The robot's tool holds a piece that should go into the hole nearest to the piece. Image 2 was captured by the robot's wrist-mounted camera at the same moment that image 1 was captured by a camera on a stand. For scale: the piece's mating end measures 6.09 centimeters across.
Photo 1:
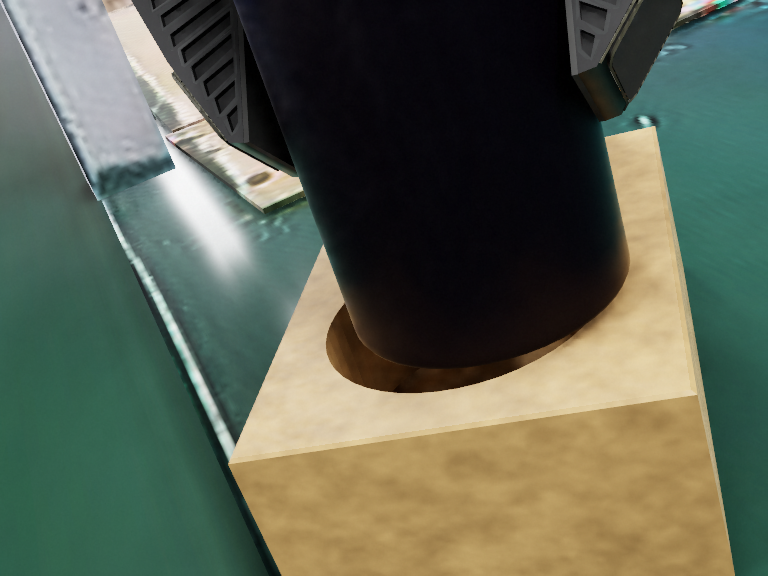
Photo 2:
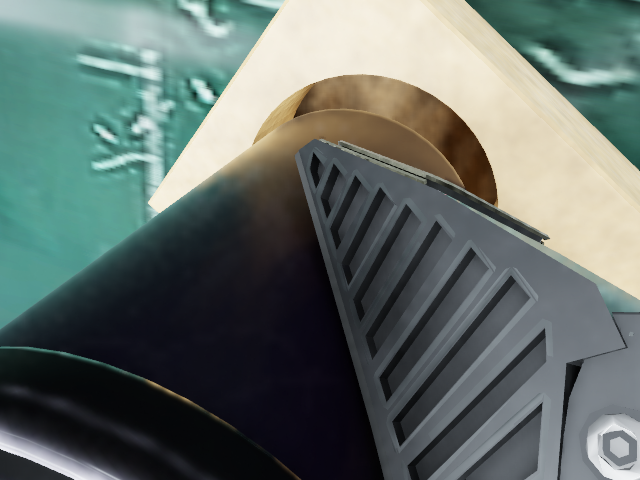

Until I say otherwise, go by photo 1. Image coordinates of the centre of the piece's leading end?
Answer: (489, 286)
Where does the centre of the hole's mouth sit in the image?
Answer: (462, 303)
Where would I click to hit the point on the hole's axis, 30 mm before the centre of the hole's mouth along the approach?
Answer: (423, 182)
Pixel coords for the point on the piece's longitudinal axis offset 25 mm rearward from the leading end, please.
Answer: (459, 184)
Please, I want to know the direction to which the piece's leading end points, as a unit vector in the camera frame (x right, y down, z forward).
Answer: [0.29, 0.84, 0.45]
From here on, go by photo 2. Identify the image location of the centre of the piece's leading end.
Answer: (349, 230)
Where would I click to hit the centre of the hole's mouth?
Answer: (362, 206)
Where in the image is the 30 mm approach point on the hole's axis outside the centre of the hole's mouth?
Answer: (325, 264)
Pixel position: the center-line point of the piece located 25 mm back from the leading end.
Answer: (316, 281)
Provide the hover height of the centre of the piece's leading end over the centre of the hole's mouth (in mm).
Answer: 2.1
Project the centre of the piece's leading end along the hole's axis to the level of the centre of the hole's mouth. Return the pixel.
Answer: (351, 226)
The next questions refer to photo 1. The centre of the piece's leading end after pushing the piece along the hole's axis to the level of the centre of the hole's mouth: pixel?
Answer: (491, 294)
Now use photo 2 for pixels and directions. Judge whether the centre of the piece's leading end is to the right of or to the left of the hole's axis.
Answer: left
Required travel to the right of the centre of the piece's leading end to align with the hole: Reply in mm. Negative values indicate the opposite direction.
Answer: +2.8
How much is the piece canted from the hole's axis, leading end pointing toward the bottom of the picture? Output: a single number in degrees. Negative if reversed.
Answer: -1
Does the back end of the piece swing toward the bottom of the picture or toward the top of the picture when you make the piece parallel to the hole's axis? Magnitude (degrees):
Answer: 1° up
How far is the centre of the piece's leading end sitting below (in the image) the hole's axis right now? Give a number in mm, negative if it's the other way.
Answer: +5.9
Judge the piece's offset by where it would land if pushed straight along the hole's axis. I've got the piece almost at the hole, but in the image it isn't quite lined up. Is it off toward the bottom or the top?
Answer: bottom
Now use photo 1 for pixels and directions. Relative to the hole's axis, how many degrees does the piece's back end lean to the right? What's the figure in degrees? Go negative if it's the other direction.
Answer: +1
